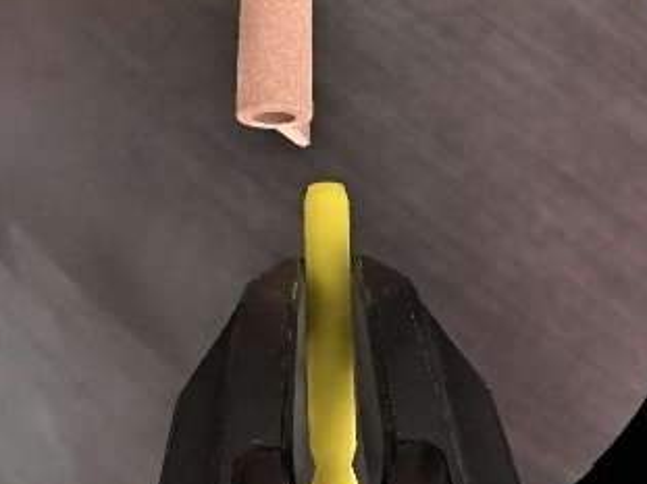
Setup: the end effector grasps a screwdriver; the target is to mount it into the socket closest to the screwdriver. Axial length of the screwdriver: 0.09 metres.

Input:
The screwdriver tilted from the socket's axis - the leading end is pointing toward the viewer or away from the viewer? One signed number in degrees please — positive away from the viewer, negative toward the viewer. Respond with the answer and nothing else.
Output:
5
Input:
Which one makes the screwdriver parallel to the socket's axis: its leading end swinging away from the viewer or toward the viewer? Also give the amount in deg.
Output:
Toward, 5°
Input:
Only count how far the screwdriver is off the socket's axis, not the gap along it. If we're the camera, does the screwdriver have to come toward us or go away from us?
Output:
away from us
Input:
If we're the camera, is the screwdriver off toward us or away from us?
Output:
toward us
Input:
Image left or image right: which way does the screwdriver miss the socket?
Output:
Image right
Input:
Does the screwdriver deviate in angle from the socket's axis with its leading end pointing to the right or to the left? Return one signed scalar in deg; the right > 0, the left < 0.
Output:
1
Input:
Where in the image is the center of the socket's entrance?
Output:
[274, 118]
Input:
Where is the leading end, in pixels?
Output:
[326, 186]
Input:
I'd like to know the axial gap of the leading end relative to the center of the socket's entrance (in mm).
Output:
16.8 mm
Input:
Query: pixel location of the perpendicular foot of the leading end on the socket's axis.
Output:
[274, 194]
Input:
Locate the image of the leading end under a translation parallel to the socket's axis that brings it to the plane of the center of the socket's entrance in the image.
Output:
[324, 104]
